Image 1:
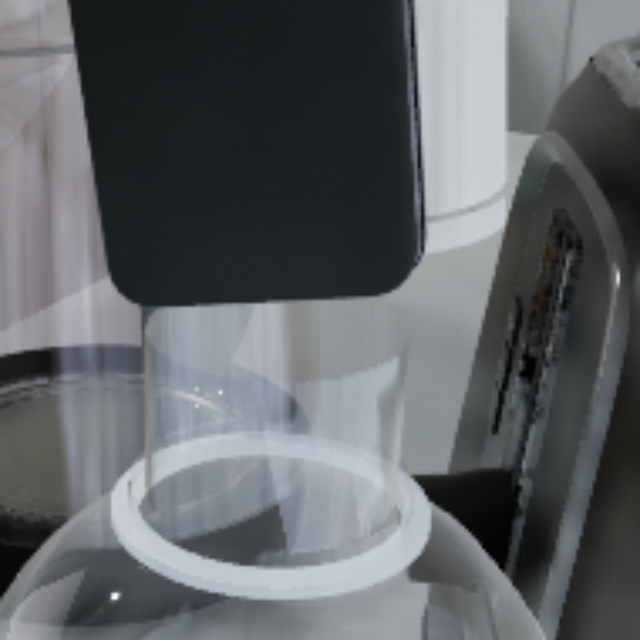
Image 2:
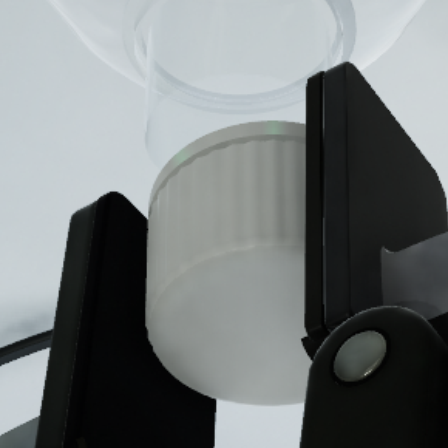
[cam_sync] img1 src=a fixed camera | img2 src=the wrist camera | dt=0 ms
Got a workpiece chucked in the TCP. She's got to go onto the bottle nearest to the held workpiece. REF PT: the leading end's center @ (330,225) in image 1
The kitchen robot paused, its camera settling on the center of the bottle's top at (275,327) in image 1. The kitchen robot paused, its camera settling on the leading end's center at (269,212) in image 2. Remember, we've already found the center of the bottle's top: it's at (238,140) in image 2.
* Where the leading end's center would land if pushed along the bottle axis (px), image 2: (268,153)
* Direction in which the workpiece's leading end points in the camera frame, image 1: [0.08, 0.92, 0.37]
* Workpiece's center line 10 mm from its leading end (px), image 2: (272,276)
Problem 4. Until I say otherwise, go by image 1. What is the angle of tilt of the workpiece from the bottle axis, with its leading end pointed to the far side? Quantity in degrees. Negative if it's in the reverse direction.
-5.2
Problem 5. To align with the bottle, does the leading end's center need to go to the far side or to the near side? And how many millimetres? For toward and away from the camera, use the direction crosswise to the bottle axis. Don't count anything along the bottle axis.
0.8 mm to the near side
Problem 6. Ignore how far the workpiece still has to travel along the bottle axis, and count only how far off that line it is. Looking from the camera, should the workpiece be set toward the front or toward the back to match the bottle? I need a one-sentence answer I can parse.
It should be set toward the front.
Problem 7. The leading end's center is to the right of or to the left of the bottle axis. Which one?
Right
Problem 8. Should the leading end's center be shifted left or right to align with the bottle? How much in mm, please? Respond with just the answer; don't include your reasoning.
4.1 mm left
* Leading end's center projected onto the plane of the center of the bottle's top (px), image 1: (324,325)
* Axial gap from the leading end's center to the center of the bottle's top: 8.7 mm
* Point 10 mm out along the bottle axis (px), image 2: (239,208)
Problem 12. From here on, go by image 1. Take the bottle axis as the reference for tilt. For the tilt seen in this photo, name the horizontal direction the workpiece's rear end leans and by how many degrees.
Left, 5.0°
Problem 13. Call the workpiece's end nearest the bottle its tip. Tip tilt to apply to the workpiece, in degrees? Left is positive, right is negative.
+5.0°
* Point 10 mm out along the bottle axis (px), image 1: (280,211)
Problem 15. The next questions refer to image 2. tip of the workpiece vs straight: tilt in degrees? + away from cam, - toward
+7.2°
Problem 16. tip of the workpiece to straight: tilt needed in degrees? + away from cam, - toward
-7.2°
